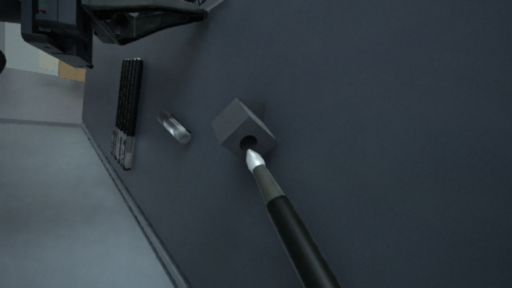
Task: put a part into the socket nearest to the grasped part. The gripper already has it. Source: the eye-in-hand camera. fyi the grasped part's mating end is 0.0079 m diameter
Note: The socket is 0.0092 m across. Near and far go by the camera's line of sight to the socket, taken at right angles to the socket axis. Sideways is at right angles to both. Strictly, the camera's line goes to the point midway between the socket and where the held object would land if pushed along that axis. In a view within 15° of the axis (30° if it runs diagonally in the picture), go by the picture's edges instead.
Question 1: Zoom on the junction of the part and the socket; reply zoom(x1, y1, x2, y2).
zoom(200, 90, 300, 190)
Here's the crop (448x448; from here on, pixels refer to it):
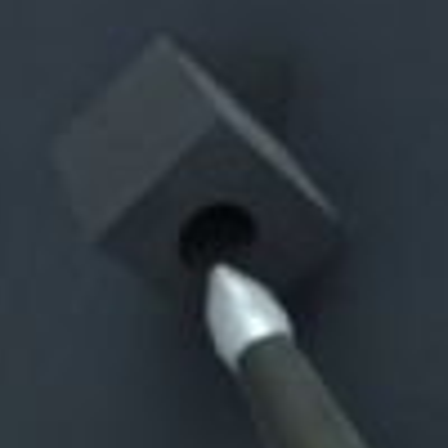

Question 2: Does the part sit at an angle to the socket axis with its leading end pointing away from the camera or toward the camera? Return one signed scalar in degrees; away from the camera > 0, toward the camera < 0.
-10.3

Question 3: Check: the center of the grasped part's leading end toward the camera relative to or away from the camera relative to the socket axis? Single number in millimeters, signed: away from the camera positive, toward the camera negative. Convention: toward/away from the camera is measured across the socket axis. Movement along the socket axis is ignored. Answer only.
2

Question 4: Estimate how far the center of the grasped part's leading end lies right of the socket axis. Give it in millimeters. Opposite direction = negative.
-2
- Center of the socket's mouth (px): (216, 239)
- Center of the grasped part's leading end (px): (218, 271)
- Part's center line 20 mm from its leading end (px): (292, 407)
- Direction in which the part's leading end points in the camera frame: [-0.38, -0.64, 0.67]
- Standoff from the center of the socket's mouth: 2 mm
